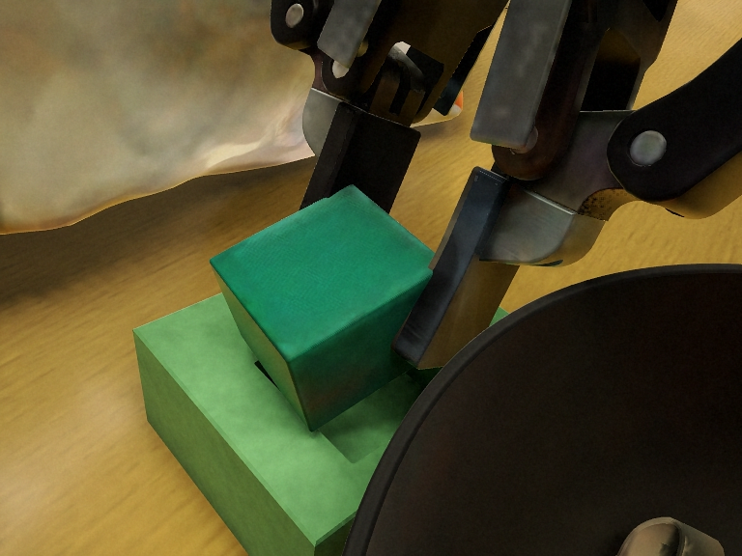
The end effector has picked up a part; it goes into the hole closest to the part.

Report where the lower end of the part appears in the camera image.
x=343, y=339
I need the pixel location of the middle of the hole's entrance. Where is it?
x=366, y=371
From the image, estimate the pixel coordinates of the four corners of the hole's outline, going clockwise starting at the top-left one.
x=252, y=362, x=376, y=299, x=478, y=380, x=353, y=466
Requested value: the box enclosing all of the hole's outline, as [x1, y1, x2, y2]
[252, 299, 478, 466]
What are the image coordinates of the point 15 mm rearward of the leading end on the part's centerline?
x=333, y=293
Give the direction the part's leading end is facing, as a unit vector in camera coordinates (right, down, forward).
[0.10, 0.67, 0.74]
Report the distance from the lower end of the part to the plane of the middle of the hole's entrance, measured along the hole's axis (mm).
7.1
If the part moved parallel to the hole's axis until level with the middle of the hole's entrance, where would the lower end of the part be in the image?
x=340, y=362
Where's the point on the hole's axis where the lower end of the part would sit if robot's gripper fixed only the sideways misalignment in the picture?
x=370, y=348
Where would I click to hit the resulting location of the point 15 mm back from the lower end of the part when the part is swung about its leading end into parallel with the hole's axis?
x=349, y=284
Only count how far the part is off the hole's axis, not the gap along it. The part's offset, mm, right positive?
-6.0 mm
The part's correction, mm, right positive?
6.0 mm
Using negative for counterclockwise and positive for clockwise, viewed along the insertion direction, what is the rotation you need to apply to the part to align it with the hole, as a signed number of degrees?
-7.3°
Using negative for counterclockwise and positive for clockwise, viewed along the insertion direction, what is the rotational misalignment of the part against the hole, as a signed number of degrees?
+7.3°
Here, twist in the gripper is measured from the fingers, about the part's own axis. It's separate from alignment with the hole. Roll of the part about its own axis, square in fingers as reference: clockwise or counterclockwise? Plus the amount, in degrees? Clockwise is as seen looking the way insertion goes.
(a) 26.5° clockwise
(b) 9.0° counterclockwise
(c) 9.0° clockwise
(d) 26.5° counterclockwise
c
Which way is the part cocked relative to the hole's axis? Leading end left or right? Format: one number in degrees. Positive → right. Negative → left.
+11.1
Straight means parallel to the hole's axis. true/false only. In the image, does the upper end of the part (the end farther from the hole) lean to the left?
true
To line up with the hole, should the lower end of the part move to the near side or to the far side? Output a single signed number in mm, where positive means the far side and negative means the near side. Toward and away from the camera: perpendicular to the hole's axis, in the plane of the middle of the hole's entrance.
-1.5
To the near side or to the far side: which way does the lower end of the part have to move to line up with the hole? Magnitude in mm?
1.5 mm to the near side
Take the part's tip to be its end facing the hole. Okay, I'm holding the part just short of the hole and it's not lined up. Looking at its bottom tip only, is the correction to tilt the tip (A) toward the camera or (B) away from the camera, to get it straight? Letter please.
A
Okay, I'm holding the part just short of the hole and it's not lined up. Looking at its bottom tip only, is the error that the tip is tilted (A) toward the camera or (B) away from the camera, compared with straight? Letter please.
B
